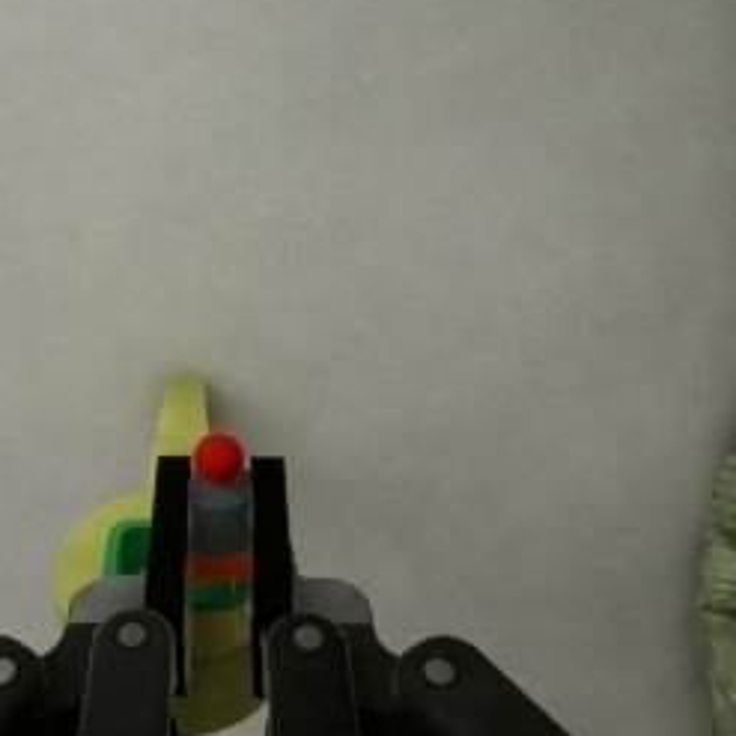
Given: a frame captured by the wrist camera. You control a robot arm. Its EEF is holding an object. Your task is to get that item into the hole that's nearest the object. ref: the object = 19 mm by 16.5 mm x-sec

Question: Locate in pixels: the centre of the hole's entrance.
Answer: (175, 562)
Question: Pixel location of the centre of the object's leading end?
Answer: (219, 556)
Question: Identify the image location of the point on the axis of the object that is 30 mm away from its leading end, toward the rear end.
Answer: (217, 440)
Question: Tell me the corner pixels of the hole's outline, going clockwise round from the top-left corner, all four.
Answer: (121, 526), (233, 526), (235, 602), (110, 602)
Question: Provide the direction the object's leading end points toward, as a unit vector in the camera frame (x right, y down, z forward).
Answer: [0.01, 0.86, 0.52]
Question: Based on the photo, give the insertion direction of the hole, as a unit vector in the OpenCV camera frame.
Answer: [0.00, 0.89, 0.46]
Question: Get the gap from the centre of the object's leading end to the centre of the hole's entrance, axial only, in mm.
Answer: 2.2 mm
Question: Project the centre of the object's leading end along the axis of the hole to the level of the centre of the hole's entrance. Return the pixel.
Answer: (219, 564)
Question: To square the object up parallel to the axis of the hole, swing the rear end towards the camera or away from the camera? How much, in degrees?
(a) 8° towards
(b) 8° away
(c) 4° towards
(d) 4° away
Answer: d
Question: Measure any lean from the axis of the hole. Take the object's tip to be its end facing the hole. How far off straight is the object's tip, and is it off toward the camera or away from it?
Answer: 4°, away from the camera
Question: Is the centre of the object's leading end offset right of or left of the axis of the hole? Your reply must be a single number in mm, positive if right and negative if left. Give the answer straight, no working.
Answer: 8.9
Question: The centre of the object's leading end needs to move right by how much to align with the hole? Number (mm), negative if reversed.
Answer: -8.9
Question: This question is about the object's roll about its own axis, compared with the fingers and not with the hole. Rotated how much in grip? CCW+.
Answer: +6°
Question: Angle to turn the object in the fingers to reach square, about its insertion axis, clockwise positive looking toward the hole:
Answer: +6°
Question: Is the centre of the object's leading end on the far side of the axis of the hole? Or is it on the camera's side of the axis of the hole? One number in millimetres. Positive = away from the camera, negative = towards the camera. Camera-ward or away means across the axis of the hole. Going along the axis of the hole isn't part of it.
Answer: -0.8
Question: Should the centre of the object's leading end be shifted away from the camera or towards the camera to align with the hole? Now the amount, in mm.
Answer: Away, 0.8 mm
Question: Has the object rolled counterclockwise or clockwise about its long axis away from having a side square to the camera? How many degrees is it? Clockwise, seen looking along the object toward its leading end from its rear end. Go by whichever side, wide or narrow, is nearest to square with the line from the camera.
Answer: Counterclockwise, 5°
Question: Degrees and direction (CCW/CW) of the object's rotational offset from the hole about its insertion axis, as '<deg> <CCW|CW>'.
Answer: 5 CCW
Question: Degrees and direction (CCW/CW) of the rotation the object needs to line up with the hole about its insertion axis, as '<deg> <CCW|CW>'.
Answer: 5 CW
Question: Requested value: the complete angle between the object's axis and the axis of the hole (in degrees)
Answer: 4°
